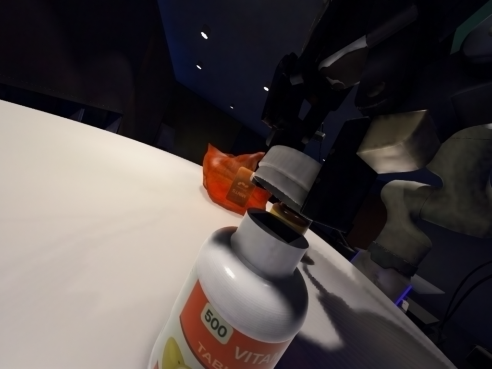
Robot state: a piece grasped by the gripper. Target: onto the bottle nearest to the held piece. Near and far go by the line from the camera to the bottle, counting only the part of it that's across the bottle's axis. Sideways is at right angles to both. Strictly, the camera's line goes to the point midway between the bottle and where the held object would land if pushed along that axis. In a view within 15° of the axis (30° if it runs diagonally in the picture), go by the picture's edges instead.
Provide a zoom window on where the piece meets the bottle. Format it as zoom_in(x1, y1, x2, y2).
zoom_in(190, 130, 350, 290)
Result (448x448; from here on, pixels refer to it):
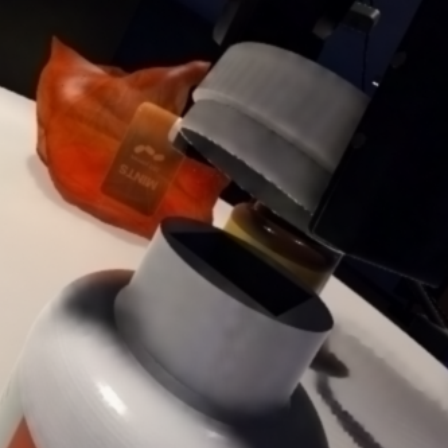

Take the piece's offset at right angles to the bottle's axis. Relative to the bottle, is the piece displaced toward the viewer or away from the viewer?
Away from the viewer

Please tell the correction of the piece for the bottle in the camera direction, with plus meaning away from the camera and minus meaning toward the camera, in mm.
-4 mm

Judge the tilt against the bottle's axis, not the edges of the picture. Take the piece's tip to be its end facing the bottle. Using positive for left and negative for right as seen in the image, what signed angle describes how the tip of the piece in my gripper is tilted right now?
9°

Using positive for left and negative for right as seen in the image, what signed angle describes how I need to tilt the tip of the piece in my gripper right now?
-9°

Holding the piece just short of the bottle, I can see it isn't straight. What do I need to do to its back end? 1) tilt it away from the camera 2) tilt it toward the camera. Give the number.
2
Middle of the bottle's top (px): (243, 265)
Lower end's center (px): (255, 187)
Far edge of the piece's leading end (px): (251, 195)
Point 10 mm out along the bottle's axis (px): (271, 214)
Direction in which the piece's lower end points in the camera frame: [-0.62, 0.78, -0.03]
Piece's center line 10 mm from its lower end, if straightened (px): (282, 138)
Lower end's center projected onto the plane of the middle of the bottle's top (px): (224, 245)
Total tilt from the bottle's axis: 16°
